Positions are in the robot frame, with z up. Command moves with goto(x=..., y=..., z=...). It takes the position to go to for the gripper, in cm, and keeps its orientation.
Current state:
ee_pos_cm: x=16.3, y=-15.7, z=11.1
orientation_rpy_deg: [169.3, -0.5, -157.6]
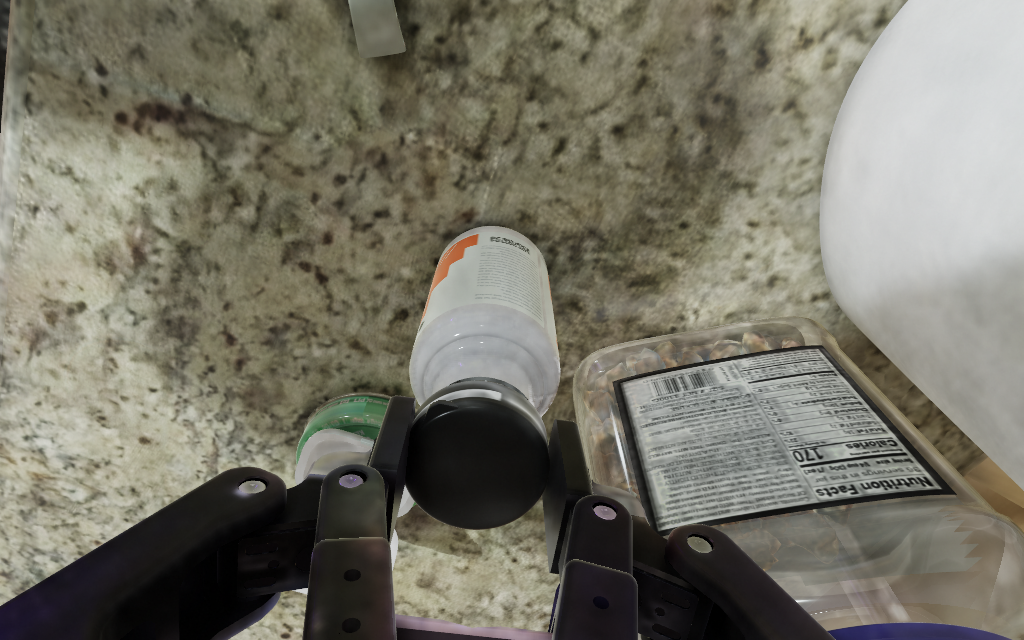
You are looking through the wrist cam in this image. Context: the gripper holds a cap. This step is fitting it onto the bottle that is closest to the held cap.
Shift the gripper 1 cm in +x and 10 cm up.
goto(x=17.3, y=-15.7, z=21.1)
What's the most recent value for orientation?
[169.3, -0.5, -157.6]
